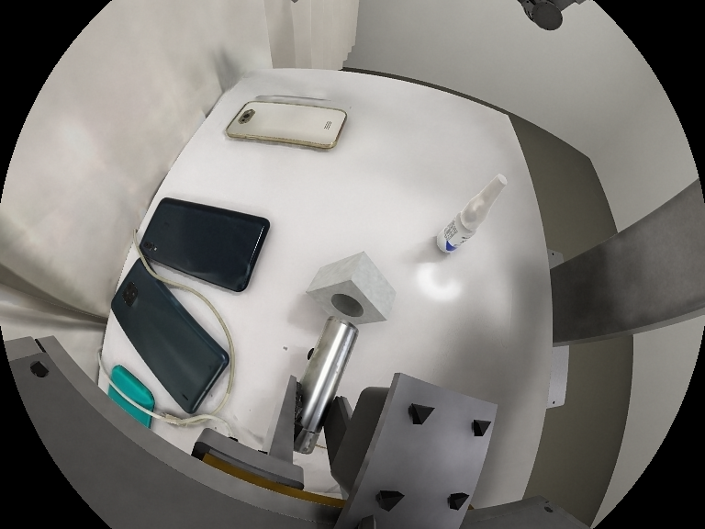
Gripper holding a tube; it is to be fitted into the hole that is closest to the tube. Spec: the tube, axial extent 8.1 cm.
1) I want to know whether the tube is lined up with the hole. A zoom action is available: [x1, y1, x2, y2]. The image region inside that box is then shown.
[270, 250, 460, 440]
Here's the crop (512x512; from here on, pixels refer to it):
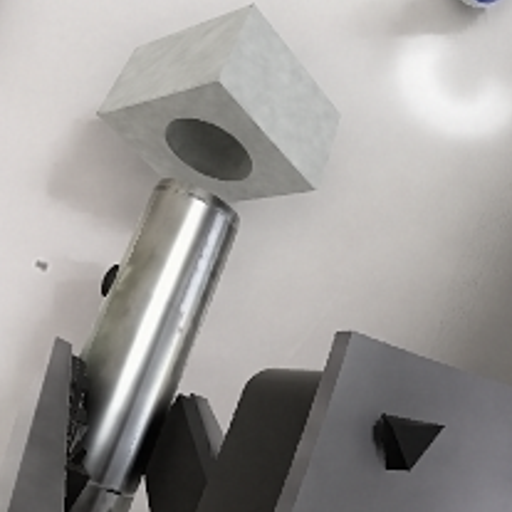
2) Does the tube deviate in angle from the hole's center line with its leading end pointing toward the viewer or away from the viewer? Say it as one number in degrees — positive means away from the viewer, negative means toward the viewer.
-9
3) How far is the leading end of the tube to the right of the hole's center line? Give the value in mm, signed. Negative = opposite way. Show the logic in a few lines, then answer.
Leading end at (199,203), hole at (208,151)
Gap along the axis ≈ 14.4 mm
Pushed straight in, it lands at (219,156)
Its miss has a component of 12.1 px to the right
Scale that way ≈ 4.08 px/mm
Offset = 12.1 / 4.08 = 3.0 mm
Answer: 3.0
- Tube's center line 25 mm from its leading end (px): (157,300)
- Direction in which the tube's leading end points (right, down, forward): [0.36, -0.76, 0.54]
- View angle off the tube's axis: 71 deg
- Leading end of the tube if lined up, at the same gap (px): (187,198)
